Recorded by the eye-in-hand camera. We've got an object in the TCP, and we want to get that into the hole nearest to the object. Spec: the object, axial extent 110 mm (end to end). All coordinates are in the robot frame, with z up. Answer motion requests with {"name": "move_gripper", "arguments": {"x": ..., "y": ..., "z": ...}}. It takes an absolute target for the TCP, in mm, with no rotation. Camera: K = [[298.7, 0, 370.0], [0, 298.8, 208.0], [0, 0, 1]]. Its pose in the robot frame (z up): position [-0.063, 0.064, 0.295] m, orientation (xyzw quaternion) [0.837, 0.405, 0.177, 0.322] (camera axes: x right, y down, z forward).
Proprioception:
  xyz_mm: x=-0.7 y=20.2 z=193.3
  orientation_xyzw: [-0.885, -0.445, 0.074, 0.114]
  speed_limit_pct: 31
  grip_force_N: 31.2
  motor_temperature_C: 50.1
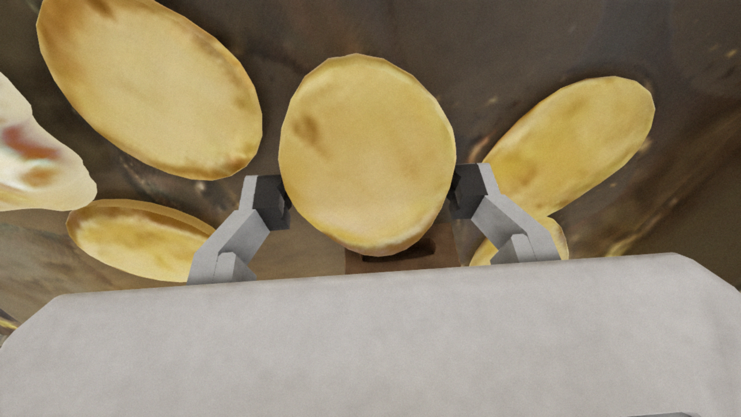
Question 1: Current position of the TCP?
x=-0.7 y=20.2 z=193.3
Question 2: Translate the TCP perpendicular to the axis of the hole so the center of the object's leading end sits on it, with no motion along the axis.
{"name": "move_gripper", "arguments": {"x": 2.7, "y": 26.4, "z": 192.6}}
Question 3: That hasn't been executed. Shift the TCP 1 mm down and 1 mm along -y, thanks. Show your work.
Now at x=-0.7 y=20.2 z=193.3
Move by x=0.0 y=-1.0 z=-1.0
x: -0.7 + 0.0 = -0.7
y: 20.2 - 1.0 = 19.2
z: 193.3 - 1.0 = 192.3
So: {"name": "move_gripper", "arguments": {"x": -0.7, "y": 19.2, "z": 192.3}}
